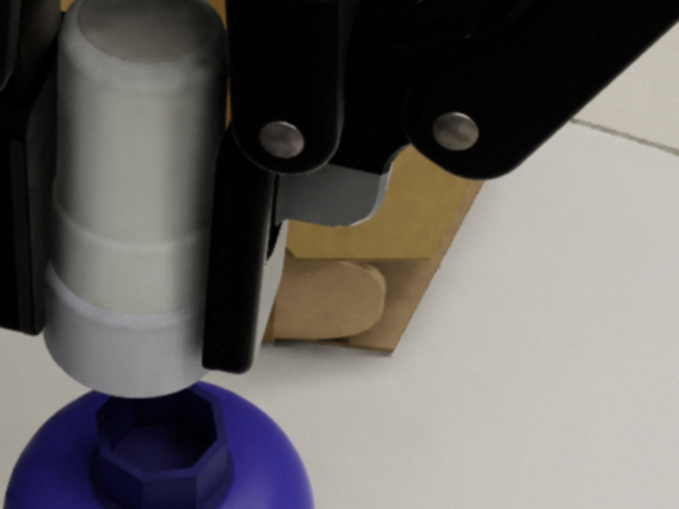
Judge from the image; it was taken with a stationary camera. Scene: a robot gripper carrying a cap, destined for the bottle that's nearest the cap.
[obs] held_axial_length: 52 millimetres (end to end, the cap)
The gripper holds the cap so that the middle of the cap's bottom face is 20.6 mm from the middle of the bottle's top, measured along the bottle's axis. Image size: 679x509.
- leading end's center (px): (136, 330)
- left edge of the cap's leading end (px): (42, 328)
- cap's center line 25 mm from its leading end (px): (140, 194)
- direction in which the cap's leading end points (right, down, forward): [-0.14, 0.65, 0.75]
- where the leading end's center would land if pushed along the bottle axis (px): (138, 417)
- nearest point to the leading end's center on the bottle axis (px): (161, 339)
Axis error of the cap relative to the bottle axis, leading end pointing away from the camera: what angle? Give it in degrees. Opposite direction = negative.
-4
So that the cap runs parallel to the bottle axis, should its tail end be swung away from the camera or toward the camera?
toward
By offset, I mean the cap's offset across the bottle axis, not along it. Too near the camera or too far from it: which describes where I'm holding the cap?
Too far from it.
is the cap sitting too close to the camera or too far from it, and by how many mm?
too far from the camera, 1.5 mm
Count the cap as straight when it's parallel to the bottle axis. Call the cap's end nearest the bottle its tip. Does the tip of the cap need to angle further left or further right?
Further right
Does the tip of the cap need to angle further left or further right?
Further right
